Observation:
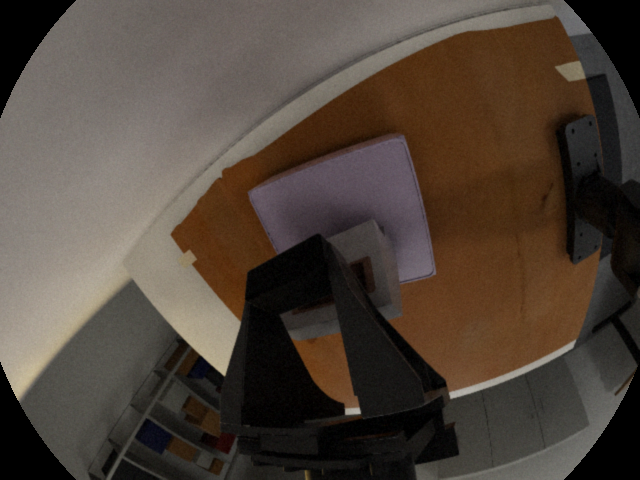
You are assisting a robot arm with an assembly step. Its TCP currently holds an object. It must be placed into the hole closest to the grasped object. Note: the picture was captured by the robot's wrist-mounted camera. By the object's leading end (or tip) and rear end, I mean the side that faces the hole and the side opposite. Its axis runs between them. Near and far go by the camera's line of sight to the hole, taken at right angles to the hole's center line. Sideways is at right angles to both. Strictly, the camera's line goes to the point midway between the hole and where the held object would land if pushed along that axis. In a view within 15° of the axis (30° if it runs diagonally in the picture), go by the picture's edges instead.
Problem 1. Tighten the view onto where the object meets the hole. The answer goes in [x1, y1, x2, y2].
[260, 230, 420, 390]
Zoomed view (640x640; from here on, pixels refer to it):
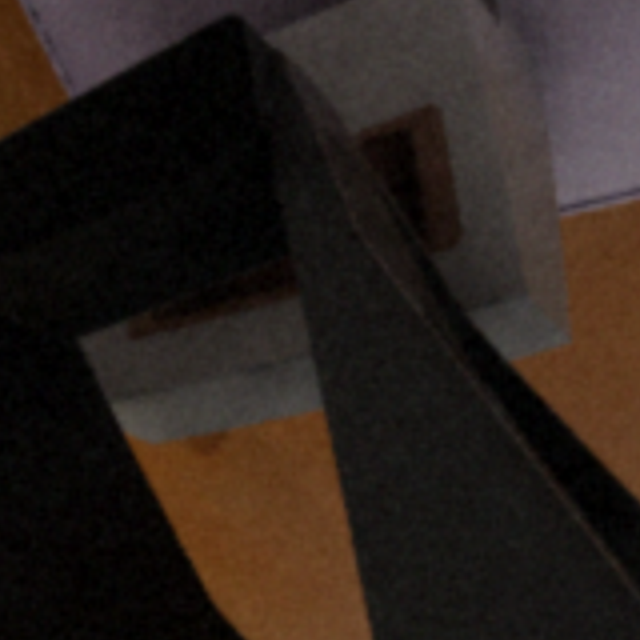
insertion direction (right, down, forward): [0.54, 0.54, 0.65]

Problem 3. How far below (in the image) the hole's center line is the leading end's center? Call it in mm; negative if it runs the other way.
8.1
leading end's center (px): (195, 234)
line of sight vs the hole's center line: 40 degrees

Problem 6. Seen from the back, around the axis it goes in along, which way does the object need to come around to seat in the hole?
Clockwise

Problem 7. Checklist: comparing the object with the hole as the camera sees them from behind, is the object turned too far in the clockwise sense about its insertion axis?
No
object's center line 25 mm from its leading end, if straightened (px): (80, 153)
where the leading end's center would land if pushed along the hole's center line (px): (288, 297)
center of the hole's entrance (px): (277, 229)
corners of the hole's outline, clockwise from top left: (154, 216), (410, 123), (428, 241), (151, 324)

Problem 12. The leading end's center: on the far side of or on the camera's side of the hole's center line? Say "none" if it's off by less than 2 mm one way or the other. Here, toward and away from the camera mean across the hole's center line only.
camera's side

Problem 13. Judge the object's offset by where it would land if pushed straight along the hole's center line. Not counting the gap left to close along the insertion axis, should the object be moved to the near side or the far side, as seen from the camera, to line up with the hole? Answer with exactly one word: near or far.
far

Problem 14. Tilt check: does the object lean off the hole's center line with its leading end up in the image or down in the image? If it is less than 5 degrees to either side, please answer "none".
none
